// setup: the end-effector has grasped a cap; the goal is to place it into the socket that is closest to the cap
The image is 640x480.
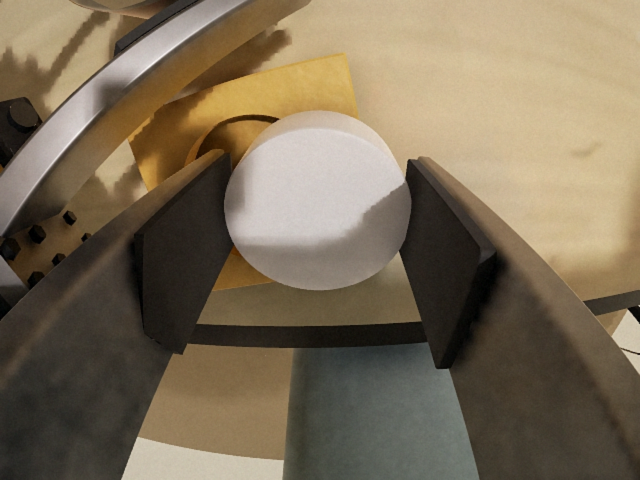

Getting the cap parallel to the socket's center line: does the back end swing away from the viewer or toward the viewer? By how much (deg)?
toward, 4 degrees

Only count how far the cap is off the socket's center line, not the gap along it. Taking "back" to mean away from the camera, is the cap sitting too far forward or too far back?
too far forward

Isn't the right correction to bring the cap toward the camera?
No

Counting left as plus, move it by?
20 mm

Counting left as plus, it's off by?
-20 mm

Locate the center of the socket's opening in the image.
[255, 194]

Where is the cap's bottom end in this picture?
[318, 190]

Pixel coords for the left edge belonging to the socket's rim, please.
[182, 172]

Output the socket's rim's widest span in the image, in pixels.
156 px

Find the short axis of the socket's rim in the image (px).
143 px

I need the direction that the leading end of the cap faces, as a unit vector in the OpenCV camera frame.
[0.02, -0.57, 0.82]

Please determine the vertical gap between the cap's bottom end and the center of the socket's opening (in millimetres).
3 mm

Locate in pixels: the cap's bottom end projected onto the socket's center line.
[253, 197]

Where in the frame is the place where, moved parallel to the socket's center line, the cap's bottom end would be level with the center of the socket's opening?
[319, 186]

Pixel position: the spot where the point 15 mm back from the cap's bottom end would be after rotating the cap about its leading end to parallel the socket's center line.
[317, 209]
